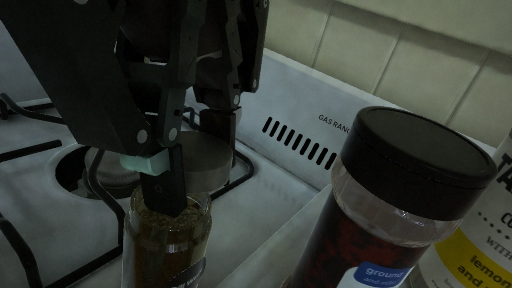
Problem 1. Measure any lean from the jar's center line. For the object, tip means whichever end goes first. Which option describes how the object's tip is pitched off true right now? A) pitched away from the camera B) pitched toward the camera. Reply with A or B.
B
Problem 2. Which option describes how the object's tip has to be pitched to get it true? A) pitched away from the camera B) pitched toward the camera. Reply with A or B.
A
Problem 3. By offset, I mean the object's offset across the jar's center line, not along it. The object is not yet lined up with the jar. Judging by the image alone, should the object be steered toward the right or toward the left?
Toward the left
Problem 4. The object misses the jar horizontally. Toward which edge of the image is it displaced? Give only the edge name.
right
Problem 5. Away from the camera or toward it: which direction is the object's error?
Away from the camera.
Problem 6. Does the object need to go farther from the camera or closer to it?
Closer to the camera, by 22.6 mm.
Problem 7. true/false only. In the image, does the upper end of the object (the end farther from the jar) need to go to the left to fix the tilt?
false
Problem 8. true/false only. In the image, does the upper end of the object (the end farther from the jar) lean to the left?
true
